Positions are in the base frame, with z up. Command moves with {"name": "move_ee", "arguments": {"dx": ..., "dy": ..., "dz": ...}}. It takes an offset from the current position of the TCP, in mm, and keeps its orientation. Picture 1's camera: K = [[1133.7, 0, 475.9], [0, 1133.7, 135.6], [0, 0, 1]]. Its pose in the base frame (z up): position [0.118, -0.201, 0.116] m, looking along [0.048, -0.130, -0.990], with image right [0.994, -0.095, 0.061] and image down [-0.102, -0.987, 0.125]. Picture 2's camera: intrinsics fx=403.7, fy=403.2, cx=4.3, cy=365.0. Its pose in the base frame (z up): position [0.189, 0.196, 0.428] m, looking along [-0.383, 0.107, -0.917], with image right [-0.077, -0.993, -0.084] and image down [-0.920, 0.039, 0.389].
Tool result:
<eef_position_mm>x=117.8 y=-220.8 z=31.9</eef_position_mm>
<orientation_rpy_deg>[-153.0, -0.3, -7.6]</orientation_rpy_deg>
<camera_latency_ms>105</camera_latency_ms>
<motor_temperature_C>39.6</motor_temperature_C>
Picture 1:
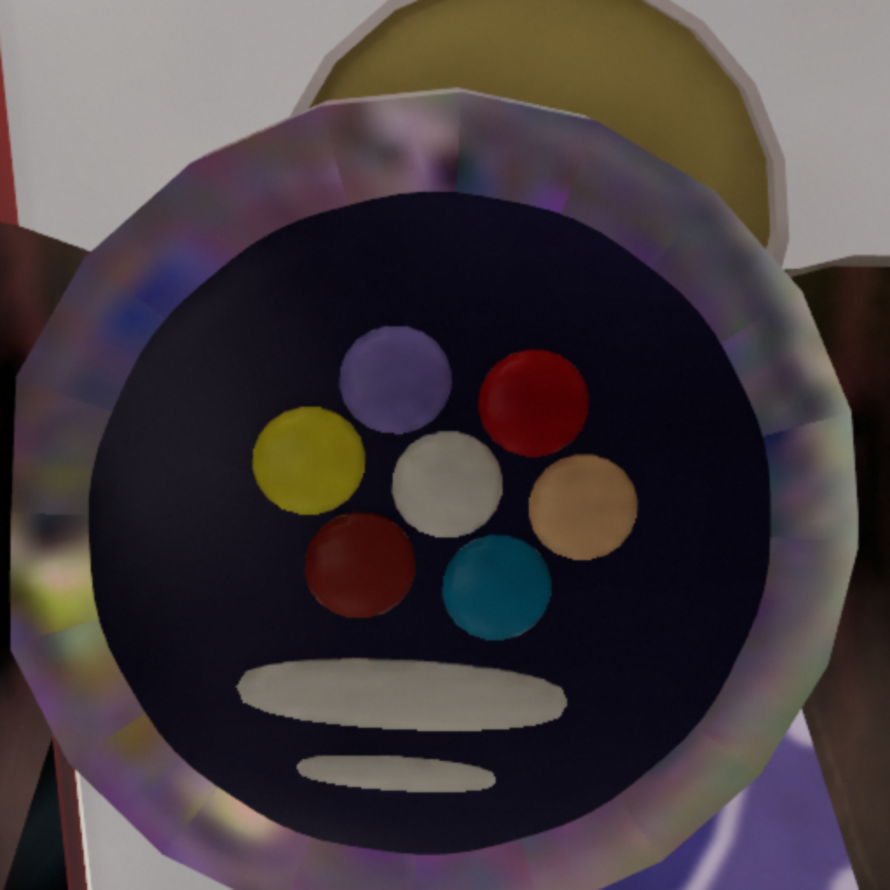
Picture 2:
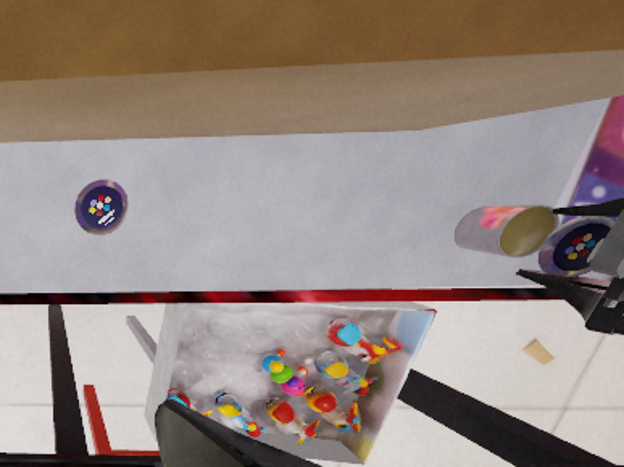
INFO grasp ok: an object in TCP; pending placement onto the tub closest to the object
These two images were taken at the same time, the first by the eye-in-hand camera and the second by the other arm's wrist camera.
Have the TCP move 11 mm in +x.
{"name": "move_ee", "arguments": {"dx": 11.0, "dy": 0.0, "dz": 0.0}}
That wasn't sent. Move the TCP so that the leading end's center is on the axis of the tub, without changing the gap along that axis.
{"name": "move_ee", "arguments": {"dx": 9.8, "dy": 9.3, "dz": 0.0}}
